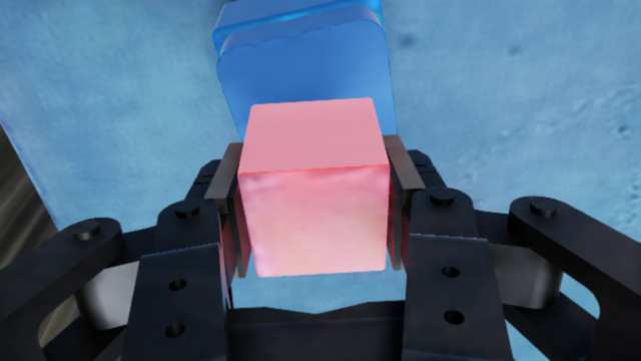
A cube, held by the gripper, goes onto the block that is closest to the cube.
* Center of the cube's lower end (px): [315, 151]
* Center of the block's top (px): [313, 112]
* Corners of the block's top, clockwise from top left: [208, 52], [384, 13], [401, 161], [258, 189]
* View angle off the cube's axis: 33°
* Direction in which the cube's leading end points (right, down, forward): [-0.03, -0.59, 0.81]
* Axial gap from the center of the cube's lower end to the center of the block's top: 32.2 mm
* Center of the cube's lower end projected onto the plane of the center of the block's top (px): [311, 104]

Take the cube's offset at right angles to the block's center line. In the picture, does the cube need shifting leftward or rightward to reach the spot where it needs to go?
It needs shifting rightward.

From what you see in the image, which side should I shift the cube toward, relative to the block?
The right

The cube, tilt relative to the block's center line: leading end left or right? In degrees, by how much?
Right, 1°

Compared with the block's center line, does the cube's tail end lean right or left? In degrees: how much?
Left, 1°

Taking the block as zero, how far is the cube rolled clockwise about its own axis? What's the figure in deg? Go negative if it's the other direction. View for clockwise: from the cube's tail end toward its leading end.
+9

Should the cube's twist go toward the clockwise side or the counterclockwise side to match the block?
counterclockwise

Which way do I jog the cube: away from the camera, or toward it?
away

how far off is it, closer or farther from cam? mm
closer, 3.4 mm
